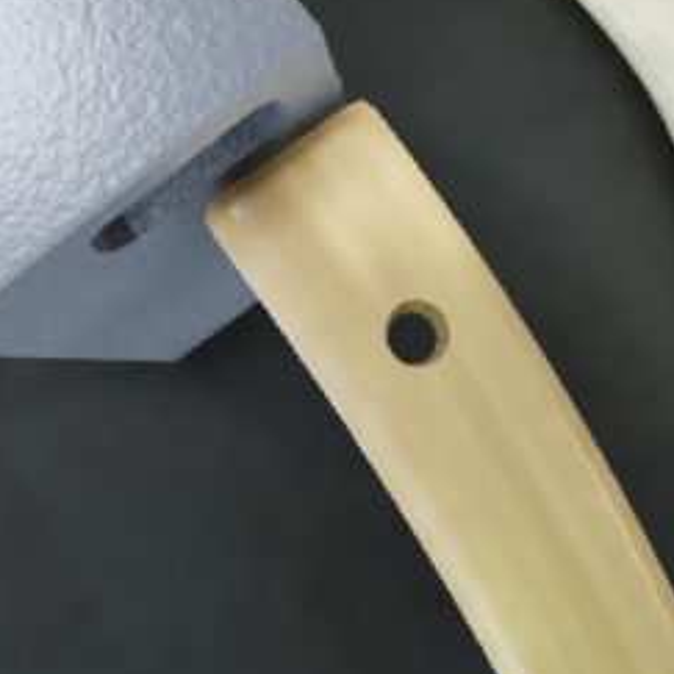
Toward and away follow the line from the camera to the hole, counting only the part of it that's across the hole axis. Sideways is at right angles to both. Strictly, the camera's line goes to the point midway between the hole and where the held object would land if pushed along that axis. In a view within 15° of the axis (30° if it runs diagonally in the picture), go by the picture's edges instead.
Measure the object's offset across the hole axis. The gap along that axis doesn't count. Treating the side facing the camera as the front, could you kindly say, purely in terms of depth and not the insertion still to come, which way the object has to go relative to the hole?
Toward the front
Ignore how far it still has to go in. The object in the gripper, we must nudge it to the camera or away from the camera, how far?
To the camera, 7 mm.
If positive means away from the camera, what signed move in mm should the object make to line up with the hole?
-7 mm
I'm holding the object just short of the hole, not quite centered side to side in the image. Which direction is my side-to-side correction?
Leftward.
